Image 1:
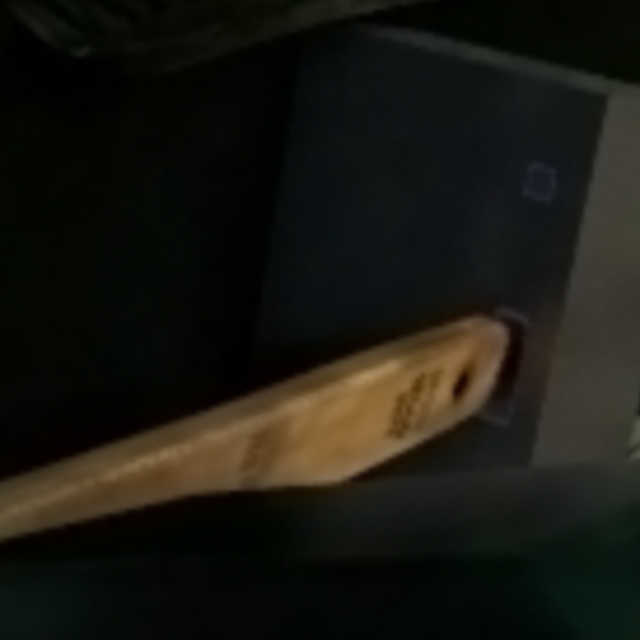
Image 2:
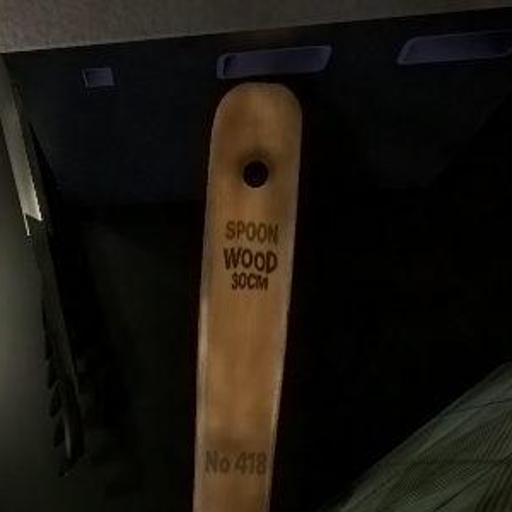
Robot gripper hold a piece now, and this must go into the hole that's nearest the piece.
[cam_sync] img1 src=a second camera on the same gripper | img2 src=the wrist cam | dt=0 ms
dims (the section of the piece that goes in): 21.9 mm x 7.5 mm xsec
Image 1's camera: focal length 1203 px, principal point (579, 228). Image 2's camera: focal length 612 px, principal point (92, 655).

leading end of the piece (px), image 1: (489, 358)
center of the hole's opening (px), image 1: (502, 367)
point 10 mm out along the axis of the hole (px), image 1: (474, 373)
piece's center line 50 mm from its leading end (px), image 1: (370, 409)
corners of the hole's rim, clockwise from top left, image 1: (497, 311), (528, 324), (507, 422), (477, 408)
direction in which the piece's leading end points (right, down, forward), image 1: [0.36, -0.09, 0.93]
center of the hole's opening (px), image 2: (272, 62)
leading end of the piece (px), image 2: (258, 91)
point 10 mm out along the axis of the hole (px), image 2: (268, 112)
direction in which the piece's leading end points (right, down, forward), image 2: [0.05, -0.99, -0.09]
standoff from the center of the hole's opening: 5.4 mm
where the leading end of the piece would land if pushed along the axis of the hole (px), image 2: (260, 64)
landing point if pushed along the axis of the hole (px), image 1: (504, 355)
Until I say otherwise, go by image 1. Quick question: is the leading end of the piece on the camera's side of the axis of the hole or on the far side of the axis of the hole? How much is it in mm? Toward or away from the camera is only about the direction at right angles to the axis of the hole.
camera's side, 1.2 mm
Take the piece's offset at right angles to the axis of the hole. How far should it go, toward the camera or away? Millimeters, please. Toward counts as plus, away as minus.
-1.2 mm
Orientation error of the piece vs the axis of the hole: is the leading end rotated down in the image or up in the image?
up
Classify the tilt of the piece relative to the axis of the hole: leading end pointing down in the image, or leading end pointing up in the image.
up
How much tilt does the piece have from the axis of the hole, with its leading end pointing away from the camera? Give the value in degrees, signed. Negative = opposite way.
10.9
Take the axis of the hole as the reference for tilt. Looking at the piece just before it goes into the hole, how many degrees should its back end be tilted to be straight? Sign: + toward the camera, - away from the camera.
-10.9°
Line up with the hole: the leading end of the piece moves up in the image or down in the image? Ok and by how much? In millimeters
down, 2.6 mm
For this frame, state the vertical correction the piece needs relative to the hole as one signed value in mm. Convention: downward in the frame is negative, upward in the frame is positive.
-2.6 mm
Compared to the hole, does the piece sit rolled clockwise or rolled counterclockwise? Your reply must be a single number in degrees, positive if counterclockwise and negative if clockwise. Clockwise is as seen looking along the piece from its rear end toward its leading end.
-6.0
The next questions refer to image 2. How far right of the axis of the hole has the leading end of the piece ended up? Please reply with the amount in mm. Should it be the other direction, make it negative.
-2.8
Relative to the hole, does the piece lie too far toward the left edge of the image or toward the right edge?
It lies too far toward the left edge.
